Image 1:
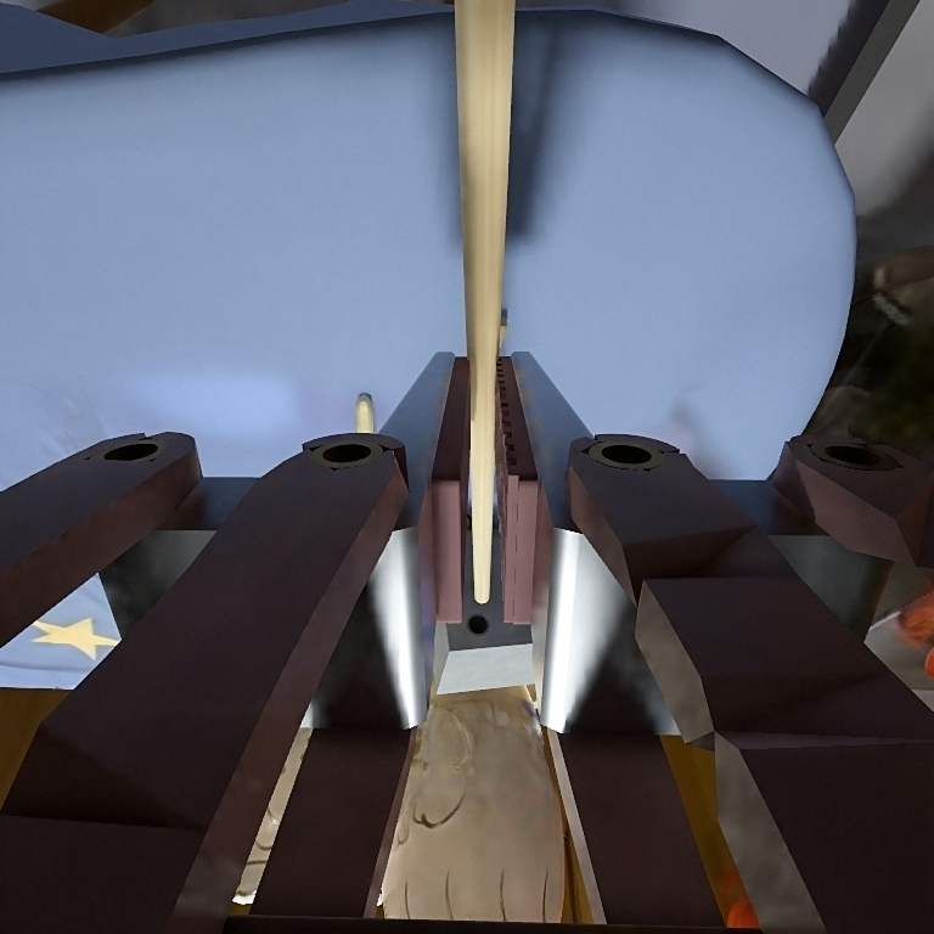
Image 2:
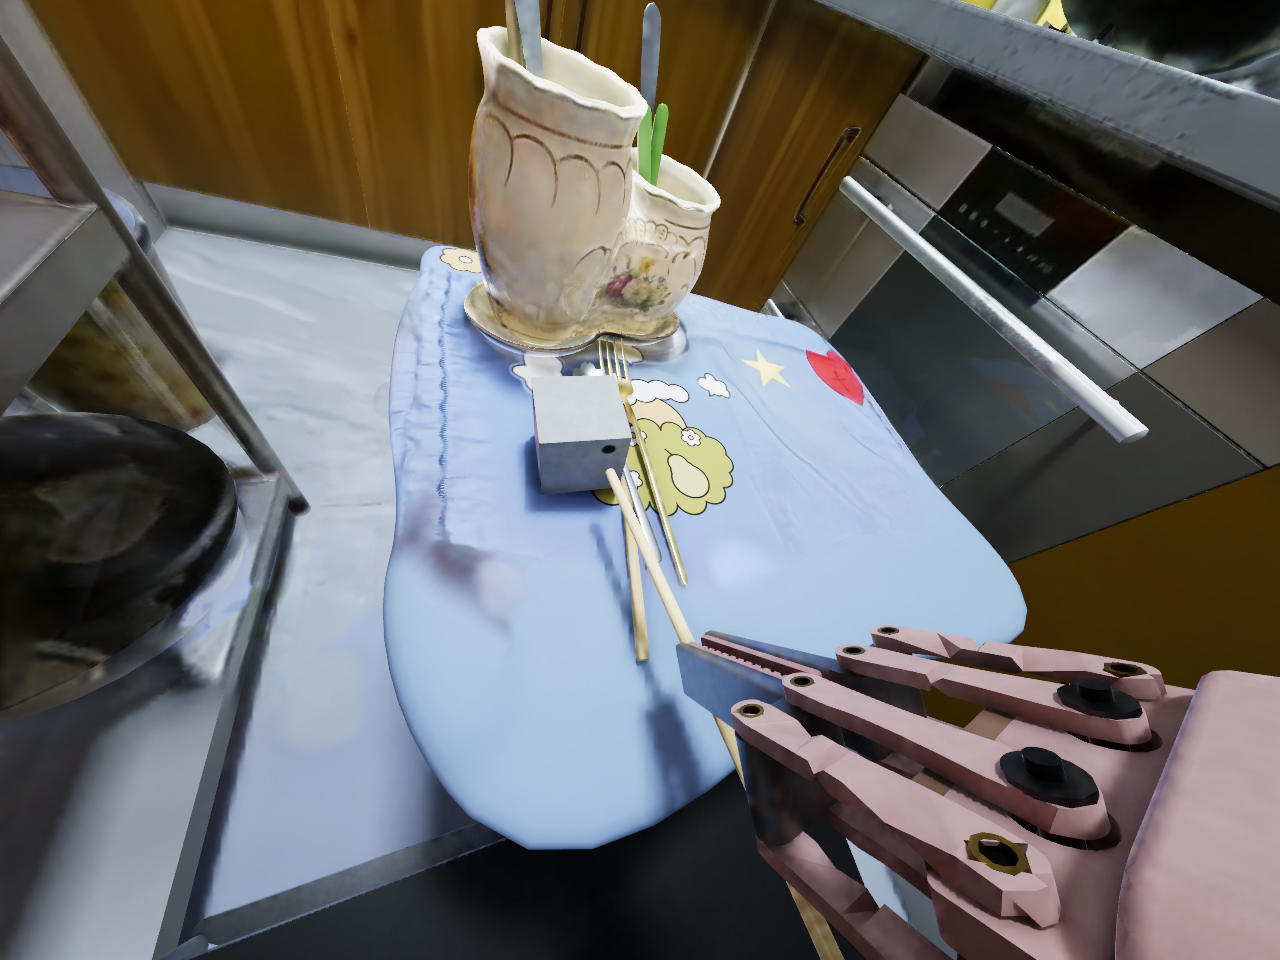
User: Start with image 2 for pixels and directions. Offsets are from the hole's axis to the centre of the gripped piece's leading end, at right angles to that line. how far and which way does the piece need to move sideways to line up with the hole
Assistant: 2.3 mm right
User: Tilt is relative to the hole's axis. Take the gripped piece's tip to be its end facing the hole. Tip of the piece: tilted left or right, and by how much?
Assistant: Left by 10°
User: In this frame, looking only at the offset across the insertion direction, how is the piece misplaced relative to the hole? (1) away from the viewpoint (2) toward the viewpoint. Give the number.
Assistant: 1
